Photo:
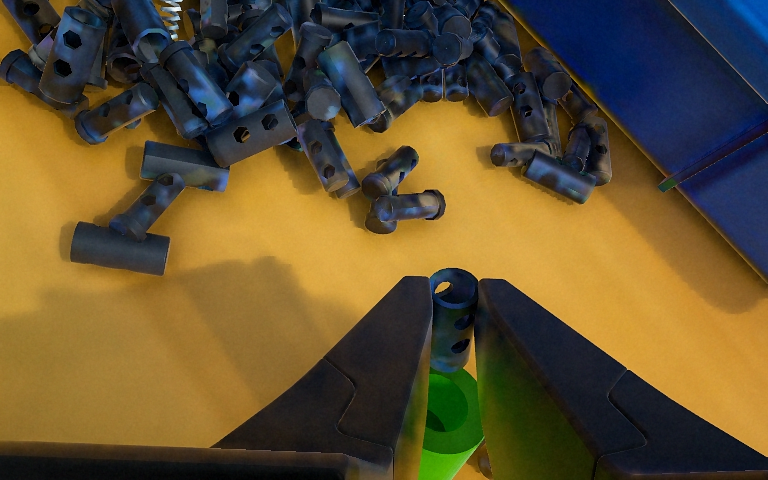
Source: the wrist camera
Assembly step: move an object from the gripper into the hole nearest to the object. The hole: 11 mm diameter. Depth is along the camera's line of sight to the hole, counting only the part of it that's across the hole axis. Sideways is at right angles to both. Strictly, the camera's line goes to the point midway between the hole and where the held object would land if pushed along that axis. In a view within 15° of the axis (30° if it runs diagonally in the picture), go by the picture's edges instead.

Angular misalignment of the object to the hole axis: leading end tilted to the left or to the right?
right
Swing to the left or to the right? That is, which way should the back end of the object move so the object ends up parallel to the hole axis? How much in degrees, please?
right, 13.3°
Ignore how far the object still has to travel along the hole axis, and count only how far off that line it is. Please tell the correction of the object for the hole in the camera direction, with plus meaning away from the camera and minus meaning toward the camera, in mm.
-8 mm
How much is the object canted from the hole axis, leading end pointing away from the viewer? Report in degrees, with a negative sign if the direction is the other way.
8.3
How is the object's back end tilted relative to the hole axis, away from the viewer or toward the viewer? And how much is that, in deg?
toward, 8.3°
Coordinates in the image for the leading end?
[445, 353]
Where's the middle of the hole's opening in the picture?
[437, 402]
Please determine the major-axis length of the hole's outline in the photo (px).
66 px
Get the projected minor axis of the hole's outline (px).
52 px
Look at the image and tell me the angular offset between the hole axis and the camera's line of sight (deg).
37.0°
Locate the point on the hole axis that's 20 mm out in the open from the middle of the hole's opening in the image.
[481, 333]
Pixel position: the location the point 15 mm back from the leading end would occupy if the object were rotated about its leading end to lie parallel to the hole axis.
[477, 301]
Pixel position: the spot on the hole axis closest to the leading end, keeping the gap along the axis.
[442, 394]
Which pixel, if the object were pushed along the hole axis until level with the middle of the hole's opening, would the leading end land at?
[441, 361]
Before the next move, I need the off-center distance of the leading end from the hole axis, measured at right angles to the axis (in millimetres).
9 mm
